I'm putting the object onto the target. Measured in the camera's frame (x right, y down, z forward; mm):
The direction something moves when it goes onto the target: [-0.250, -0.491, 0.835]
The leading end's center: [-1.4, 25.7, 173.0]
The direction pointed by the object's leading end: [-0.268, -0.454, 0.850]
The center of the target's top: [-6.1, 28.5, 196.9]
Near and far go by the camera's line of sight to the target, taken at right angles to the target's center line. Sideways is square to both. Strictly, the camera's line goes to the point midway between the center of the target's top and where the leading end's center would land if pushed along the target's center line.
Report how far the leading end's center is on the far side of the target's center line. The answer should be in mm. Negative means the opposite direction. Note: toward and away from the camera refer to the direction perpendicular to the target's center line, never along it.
-14

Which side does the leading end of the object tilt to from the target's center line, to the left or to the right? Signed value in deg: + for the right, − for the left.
-2

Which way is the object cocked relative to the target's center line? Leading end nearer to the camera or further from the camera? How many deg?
further, 2°
